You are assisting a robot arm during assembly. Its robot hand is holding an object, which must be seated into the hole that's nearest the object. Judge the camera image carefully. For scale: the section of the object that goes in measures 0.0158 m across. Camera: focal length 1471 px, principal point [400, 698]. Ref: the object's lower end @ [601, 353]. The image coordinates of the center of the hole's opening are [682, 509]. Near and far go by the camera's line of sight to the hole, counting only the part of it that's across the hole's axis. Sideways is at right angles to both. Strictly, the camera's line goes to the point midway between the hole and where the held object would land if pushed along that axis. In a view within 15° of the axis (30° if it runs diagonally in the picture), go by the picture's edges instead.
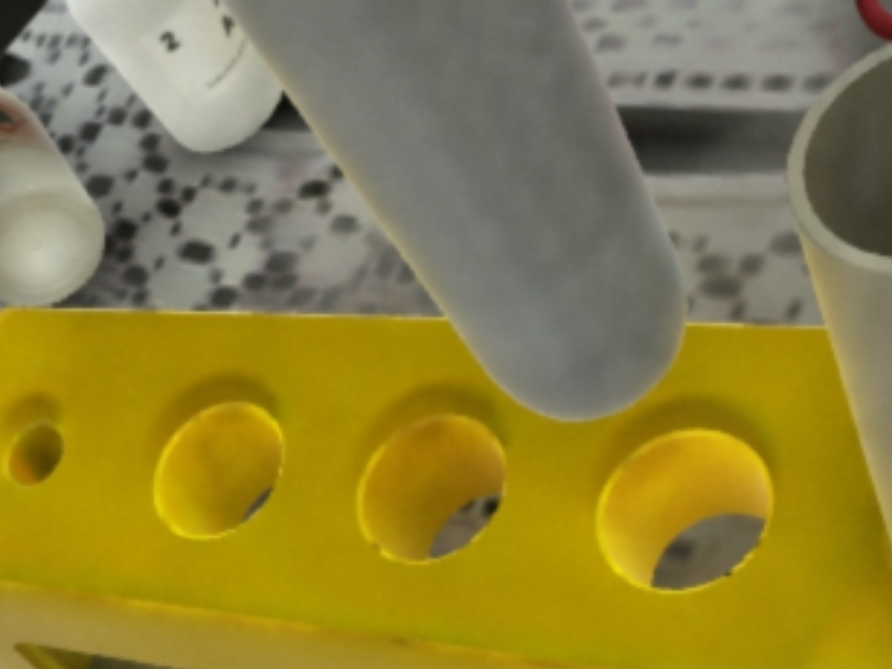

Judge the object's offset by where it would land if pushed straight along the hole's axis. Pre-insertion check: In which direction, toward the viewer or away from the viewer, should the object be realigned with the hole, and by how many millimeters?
Away from the viewer, 2 mm
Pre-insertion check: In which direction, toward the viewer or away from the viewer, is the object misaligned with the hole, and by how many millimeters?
Toward the viewer, 2 mm
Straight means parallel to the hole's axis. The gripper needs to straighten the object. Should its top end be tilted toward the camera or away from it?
toward
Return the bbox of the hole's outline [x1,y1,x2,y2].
[601, 434, 767, 588]
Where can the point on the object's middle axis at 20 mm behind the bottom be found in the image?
[507, 185]
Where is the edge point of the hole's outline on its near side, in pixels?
[720, 575]
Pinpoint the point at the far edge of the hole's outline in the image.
[646, 447]
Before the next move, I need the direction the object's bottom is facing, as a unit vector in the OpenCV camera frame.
[0.42, 0.35, 0.84]
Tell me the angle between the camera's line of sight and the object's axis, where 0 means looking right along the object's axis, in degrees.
38
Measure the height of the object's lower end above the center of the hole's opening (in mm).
31
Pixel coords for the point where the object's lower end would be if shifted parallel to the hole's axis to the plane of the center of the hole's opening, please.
[699, 523]
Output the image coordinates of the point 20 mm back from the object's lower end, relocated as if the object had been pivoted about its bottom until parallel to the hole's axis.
[509, 191]
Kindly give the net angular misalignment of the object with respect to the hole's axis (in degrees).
2
